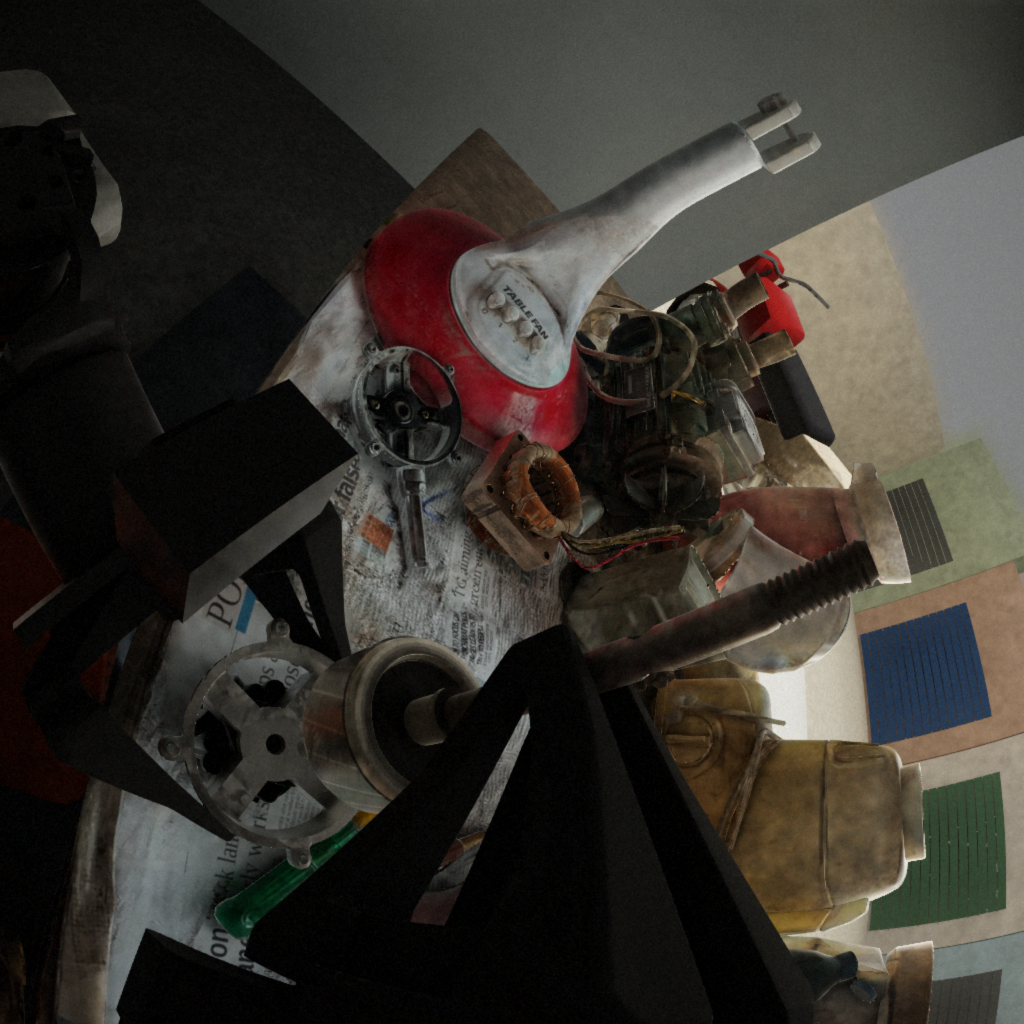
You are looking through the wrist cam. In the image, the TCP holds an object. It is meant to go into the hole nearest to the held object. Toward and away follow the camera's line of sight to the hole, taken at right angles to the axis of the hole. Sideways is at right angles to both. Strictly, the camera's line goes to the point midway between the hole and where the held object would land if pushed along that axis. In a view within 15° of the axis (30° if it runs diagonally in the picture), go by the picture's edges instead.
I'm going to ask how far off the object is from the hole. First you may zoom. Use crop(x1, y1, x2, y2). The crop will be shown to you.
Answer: crop(250, 700, 360, 810)
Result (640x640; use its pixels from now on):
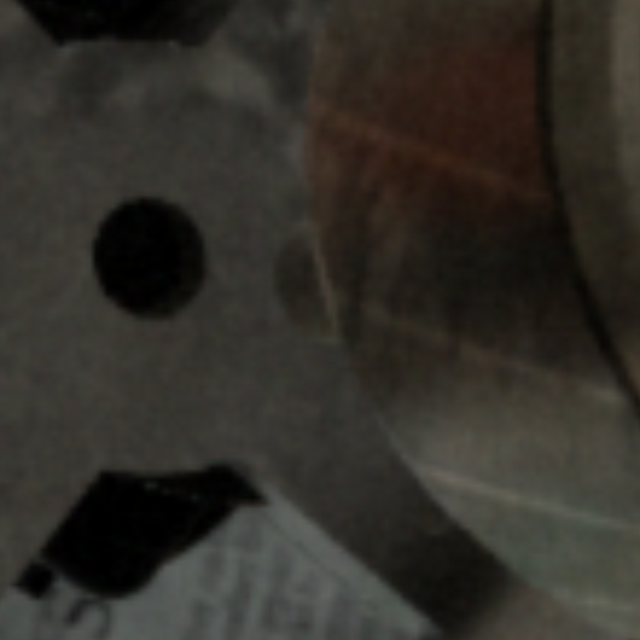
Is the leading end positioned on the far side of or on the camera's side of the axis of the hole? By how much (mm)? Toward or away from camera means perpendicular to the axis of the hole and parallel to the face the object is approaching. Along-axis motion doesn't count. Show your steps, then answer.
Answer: Leading end at (333, 279), hole at (149, 258)
Gap along the axis ≈ 30.5 mm
Pushed straight in, it lands at (145, 254)
Its miss has a component of 4.3 px towards the camera
Scale that way ≈ 13.66 px/mm
Offset = 4.3 / 13.66 = 0.3 mm
Answer: Camera's side, 0.3 mm
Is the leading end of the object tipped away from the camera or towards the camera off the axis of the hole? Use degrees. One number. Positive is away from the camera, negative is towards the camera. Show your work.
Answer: Leading end at (333, 279)
20 mm back along its center line: (495, 246)
If it were straight, that would be at (490, 297)
The difference has a component of 3.7 px away from the camera
At about 16.44 px/mm, that's 3.7 / 16.44 = 0.2 mm
Its rear end leans asin(0.2 / 20) = 1° that way, so its leading end points towards the camera
Answer: -1
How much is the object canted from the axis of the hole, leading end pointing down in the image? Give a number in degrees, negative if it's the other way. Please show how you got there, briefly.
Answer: Leading end at (333, 279)
20 mm back along its center line: (495, 246)
If it were straight, that would be at (490, 297)
The difference has a component of 51.3 px up in the image
At about 18.18 px/mm, that's 51.3 / 18.18 = 2.8 mm
Its rear end leans asin(2.8 / 20) = 8° that way, so its leading end points down in the image
Answer: 8
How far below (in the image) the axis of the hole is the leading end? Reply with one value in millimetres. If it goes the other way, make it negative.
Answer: -0.2
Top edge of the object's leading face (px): (334, 215)
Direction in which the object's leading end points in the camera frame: [-0.73, 0.43, 0.53]
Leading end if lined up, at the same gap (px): (338, 283)
